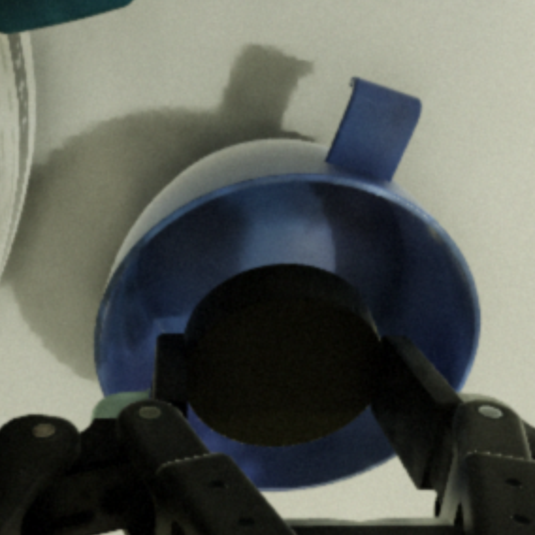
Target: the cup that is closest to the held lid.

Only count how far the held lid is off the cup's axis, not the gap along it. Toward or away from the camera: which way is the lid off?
Toward the camera

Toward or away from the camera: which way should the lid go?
Away from the camera

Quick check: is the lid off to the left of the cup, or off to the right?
It's off to the left.

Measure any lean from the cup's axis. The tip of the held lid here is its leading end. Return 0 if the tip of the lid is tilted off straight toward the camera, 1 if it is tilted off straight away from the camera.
0

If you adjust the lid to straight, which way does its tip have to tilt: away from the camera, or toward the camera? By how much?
Away from the camera, 6 degrees
